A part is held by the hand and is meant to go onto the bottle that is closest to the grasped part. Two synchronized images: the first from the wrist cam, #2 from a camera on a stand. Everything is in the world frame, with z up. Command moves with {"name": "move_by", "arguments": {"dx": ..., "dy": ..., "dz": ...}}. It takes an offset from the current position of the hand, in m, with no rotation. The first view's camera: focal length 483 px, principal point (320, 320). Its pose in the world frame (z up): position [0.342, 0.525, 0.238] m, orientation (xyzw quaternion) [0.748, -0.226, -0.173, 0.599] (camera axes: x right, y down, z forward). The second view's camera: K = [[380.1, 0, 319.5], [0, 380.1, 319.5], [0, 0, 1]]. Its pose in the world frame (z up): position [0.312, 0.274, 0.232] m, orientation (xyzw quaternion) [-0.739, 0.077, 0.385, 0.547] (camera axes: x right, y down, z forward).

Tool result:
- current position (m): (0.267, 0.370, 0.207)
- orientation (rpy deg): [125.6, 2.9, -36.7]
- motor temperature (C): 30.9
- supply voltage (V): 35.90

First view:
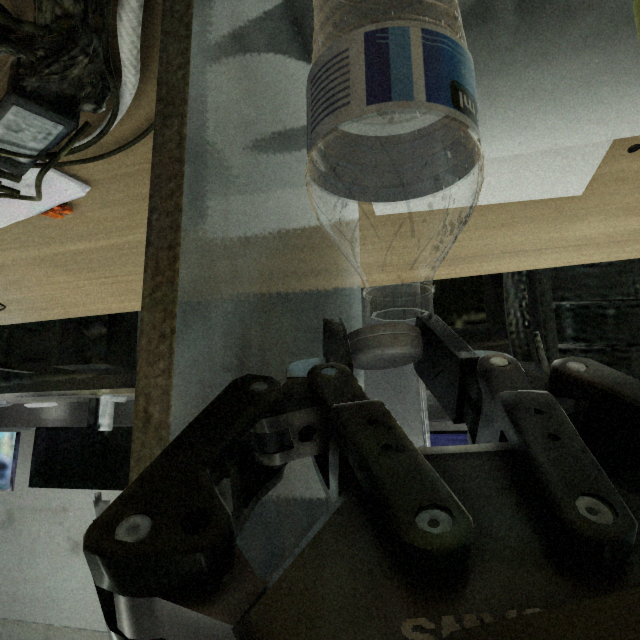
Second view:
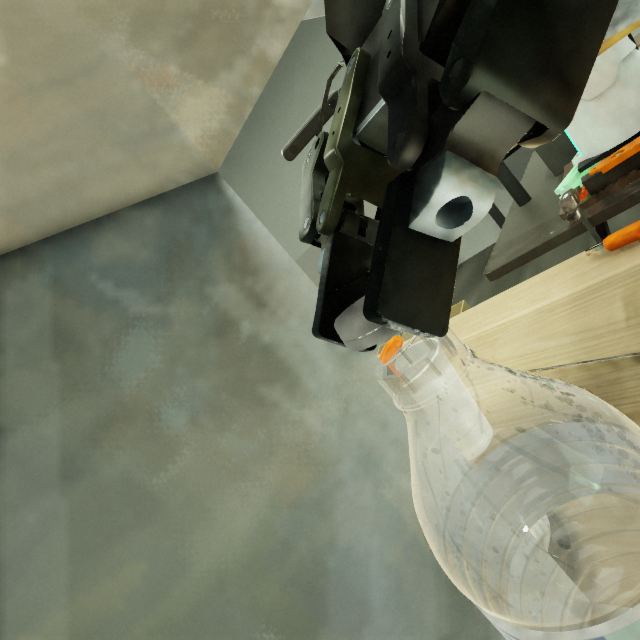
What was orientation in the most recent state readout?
[125.6, 2.9, -36.7]
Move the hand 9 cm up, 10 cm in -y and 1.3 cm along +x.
{"name": "move_by", "arguments": {"dx": 0.013, "dy": -0.100, "dz": 0.090}}
